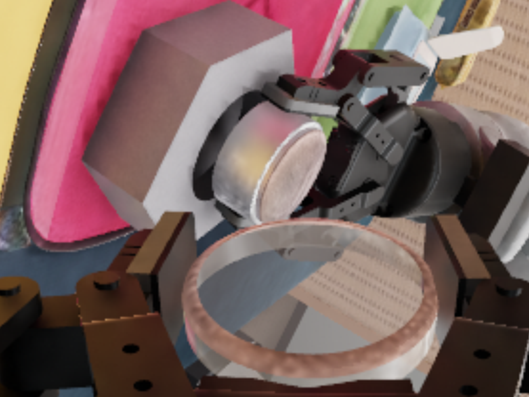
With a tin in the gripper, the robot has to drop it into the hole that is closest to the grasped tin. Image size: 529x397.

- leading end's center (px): [250, 151]
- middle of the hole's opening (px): [232, 146]
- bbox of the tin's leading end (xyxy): [211, 99, 286, 201]
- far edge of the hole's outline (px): [251, 157]
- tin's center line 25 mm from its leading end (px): [290, 175]
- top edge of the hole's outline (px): [263, 92]
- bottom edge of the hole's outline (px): [200, 200]
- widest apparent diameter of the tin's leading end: 116 px
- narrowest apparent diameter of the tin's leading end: 51 px
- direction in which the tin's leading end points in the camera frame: [-0.81, -0.43, 0.39]
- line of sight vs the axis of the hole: 67°
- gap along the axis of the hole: 9.8 mm
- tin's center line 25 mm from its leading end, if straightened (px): [292, 175]
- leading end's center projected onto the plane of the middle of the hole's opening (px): [235, 142]

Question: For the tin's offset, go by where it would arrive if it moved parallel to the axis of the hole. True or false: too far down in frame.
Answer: False

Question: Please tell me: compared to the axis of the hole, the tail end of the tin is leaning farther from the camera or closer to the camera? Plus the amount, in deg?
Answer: closer, 5°

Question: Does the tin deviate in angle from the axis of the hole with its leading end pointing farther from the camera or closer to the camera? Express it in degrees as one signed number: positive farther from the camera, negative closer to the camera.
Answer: 5

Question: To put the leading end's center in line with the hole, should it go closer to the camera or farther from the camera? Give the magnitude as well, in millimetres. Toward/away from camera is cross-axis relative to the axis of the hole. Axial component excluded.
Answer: Can't tell exactly from this view: somewhere between 8.0 mm closer and 3.0 mm farther. I'd look again from closer, or from another side.
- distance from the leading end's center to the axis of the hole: 2.7 mm
